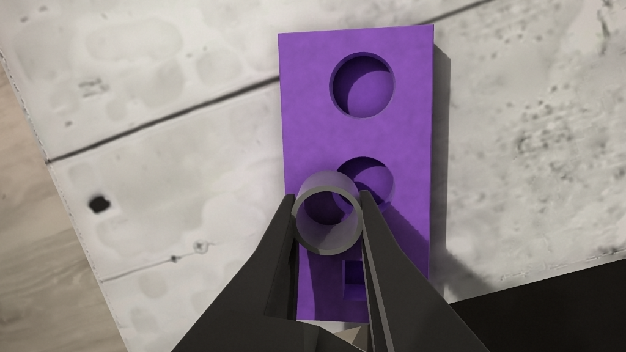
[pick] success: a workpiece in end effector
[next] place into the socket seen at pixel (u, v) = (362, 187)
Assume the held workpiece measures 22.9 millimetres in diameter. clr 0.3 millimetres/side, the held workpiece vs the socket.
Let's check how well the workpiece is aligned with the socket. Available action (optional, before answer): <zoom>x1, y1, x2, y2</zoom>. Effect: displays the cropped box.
<zoom>230, 100, 470, 340</zoom>
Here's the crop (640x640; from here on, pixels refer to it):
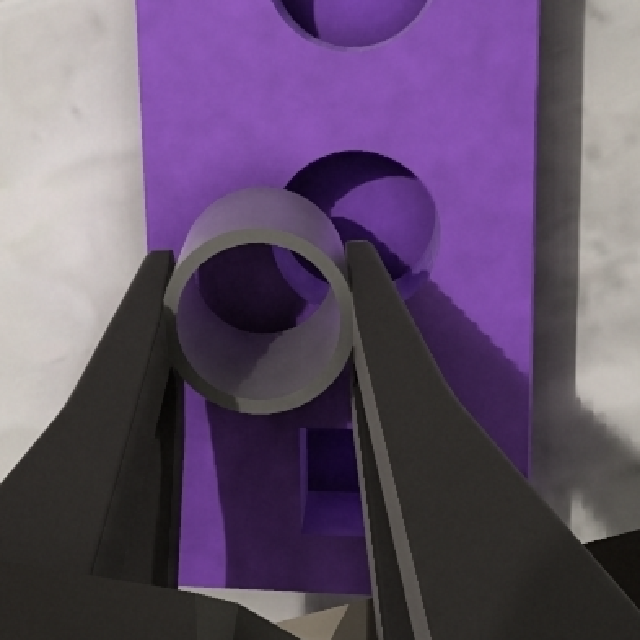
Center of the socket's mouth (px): (354, 234)
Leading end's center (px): (263, 267)
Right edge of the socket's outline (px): (440, 237)
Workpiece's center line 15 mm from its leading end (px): (260, 299)
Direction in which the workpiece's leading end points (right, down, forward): [0.06, -0.21, 0.98]
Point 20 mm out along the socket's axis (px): (350, 269)

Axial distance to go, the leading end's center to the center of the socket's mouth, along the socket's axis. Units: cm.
Unclear when looking along the axis: roughly 0 to 1.1 cm. A side view would settle it.
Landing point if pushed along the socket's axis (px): (265, 262)

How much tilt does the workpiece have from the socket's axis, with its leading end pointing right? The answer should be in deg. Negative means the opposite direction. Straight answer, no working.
-4.6

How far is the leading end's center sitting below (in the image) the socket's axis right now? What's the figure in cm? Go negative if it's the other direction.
0.4

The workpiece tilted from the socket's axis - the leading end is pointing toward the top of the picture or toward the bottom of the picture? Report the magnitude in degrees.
1.5° up

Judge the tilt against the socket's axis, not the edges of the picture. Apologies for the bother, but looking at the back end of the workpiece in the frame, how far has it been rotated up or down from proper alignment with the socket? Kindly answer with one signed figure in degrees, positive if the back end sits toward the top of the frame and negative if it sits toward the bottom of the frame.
-1.5°
